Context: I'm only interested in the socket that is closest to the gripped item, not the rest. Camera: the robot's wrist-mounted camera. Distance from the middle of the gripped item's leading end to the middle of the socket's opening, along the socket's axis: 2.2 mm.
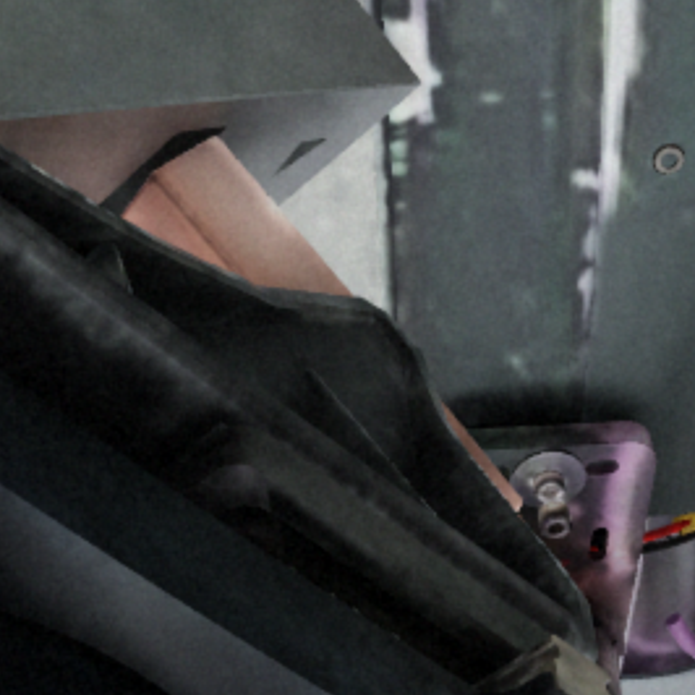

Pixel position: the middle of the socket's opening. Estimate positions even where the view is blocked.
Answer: x=145, y=182

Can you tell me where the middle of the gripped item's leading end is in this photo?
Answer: x=153, y=193

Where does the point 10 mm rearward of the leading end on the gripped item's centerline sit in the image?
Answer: x=192, y=240

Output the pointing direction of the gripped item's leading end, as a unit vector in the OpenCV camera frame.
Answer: [-0.62, -0.75, 0.22]

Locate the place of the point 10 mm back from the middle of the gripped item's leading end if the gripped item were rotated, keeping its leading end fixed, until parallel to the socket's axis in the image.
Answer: x=188, y=243

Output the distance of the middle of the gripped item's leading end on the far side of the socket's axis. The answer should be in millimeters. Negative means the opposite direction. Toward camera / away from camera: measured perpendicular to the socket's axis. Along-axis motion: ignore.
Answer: 0.3

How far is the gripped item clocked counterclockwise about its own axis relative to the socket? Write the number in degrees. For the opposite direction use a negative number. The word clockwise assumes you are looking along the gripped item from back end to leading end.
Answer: 25

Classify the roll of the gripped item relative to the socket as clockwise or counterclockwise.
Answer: counterclockwise

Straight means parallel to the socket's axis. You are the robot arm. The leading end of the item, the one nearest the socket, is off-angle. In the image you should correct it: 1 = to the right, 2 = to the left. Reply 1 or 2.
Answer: 1
